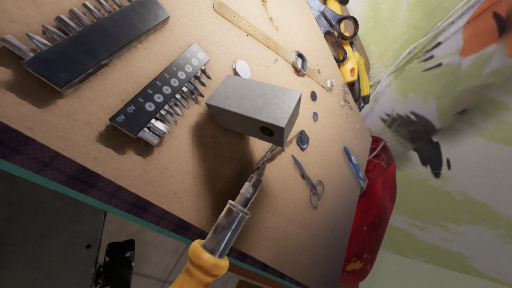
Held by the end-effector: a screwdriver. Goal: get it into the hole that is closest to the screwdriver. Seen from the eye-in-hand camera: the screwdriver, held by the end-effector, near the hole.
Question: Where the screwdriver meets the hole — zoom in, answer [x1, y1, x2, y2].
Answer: [200, 110, 330, 240]
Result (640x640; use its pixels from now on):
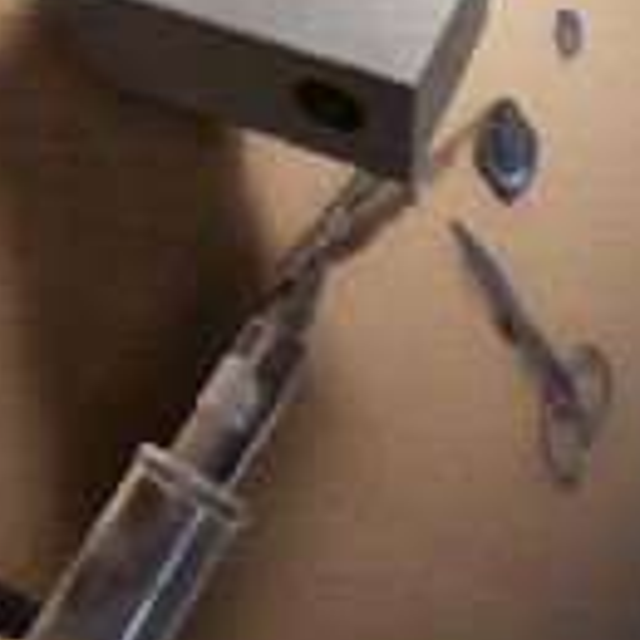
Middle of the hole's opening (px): [328, 106]
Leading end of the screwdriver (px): [328, 256]
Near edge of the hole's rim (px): [337, 87]
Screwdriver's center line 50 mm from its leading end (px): [151, 550]
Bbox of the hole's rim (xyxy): [293, 80, 365, 131]
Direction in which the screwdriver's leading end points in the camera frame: [0.52, -0.80, 0.30]
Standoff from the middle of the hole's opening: 14.8 mm
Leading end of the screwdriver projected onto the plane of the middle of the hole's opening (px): [365, 182]
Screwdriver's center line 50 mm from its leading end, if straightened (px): [173, 568]
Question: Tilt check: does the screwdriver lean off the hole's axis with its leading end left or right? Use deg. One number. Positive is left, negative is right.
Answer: -4
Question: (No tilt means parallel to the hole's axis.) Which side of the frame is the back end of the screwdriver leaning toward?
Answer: Left
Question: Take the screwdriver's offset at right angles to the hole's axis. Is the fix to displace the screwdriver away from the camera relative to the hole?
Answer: No
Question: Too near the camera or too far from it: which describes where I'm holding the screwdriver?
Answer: Too far from it.
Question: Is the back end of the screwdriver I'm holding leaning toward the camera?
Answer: No.
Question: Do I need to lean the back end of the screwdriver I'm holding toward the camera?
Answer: Yes.
